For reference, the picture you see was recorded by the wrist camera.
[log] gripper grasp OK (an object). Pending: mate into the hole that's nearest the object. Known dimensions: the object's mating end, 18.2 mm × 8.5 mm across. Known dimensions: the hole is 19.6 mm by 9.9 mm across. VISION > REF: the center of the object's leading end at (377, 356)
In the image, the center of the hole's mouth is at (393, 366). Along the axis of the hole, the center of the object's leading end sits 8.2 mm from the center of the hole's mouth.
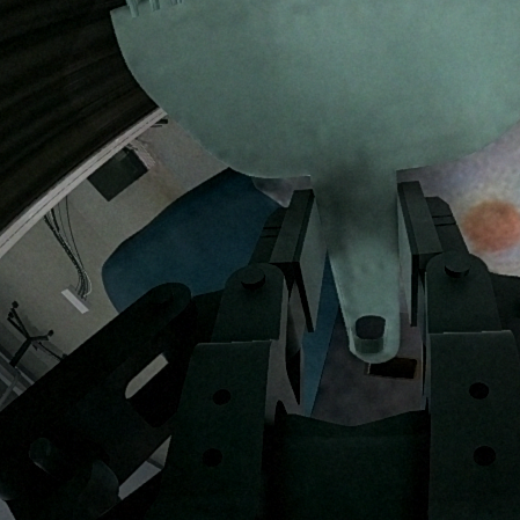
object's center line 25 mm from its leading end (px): (372, 313)
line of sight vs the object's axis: 38°
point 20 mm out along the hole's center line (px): (398, 339)
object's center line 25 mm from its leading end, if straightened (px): (381, 318)
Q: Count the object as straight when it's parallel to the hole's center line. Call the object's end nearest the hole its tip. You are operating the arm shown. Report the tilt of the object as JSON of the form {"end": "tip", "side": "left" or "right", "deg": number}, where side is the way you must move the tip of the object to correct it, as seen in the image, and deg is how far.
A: {"end": "tip", "side": "left", "deg": 8}
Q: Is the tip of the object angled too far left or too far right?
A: Too far right
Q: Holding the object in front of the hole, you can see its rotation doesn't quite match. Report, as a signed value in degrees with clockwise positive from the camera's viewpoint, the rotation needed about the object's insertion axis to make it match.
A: +7 degrees
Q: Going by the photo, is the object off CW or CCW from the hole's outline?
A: It's off 7° CCW.
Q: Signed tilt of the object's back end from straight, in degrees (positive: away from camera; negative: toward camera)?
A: +4°
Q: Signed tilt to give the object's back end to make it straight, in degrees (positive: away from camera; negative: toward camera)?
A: -4°
